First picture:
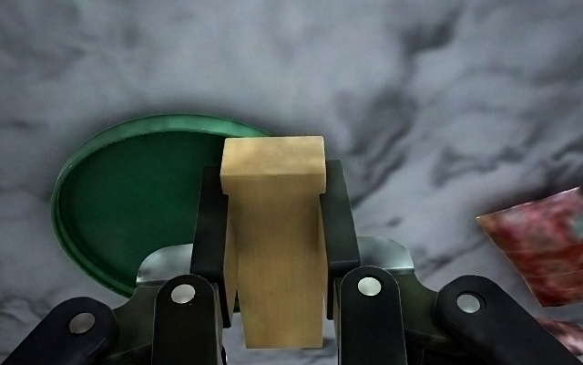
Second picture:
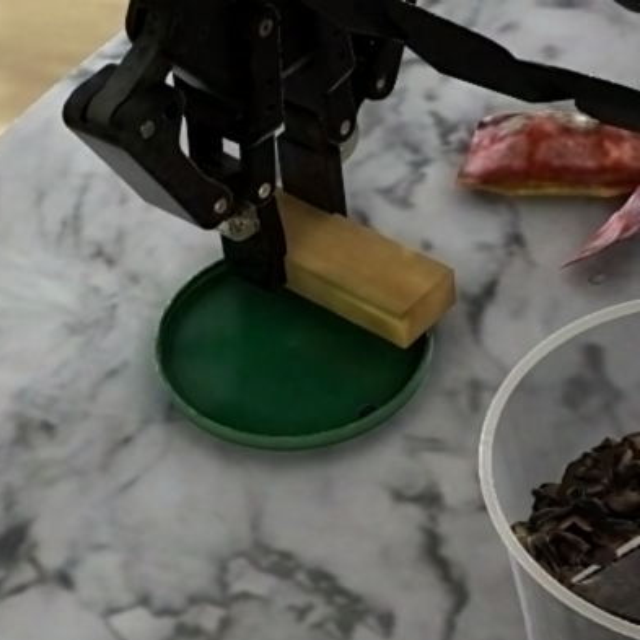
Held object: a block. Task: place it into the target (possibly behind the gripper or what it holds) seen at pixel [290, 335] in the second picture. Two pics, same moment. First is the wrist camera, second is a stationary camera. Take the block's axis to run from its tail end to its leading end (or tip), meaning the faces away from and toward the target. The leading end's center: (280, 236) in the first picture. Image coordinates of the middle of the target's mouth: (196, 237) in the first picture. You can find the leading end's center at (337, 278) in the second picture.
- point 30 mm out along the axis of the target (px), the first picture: (183, 324)
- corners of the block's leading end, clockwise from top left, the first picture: (224, 136), (323, 134), (320, 310), (248, 311)
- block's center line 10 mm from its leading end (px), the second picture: (334, 256)
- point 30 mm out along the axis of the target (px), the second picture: (282, 267)
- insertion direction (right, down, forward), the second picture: [0.19, 0.68, 0.71]
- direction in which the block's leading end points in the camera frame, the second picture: [0.22, 0.70, 0.68]
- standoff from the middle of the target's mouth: 2.8 mm
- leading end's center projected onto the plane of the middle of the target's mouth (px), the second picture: (338, 284)
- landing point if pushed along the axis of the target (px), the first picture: (280, 229)

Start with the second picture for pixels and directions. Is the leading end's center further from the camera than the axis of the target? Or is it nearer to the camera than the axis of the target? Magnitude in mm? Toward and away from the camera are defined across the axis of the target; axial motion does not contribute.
20.2 mm further

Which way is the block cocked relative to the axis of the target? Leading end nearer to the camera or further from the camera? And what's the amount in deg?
1 degree nearer

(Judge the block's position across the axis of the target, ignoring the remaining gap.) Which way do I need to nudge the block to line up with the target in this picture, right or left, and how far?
Left, 16.5 mm

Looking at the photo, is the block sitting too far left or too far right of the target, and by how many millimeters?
Too far right, 16.5 mm

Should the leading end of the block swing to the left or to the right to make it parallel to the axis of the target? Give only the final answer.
left

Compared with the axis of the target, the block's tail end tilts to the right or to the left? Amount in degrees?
2 degrees left
